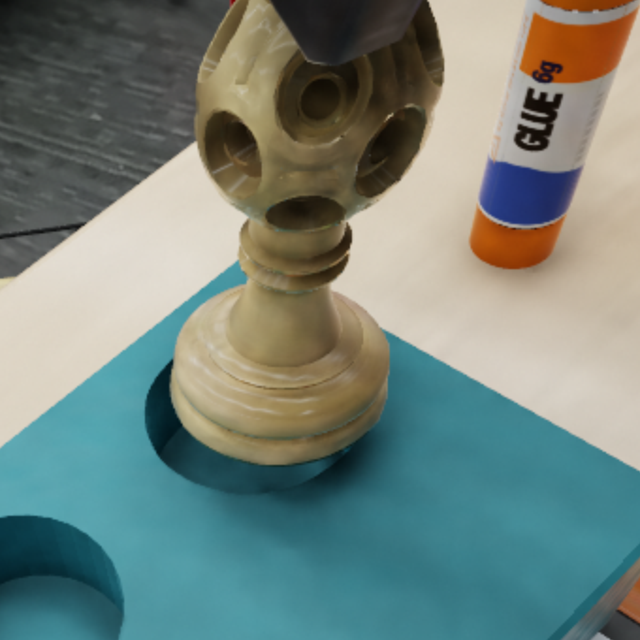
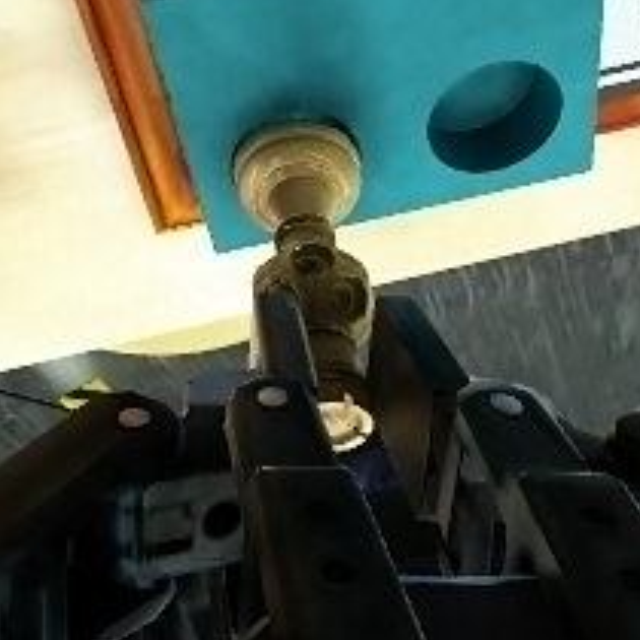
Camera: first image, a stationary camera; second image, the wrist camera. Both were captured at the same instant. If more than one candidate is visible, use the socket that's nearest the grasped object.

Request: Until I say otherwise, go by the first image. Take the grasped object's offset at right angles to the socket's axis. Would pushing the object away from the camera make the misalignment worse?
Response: No

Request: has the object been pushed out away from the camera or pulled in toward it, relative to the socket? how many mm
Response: pulled in toward the camera, 3 mm

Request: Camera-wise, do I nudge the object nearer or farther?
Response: farther

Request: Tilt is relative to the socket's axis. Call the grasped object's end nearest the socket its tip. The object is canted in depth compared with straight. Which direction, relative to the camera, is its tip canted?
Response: Toward the camera

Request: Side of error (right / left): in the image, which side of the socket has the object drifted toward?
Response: Right

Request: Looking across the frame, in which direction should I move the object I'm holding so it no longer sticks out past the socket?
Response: To the left.

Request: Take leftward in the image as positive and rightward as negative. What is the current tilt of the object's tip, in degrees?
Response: 3°

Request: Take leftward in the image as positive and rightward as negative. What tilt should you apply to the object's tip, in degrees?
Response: -3°
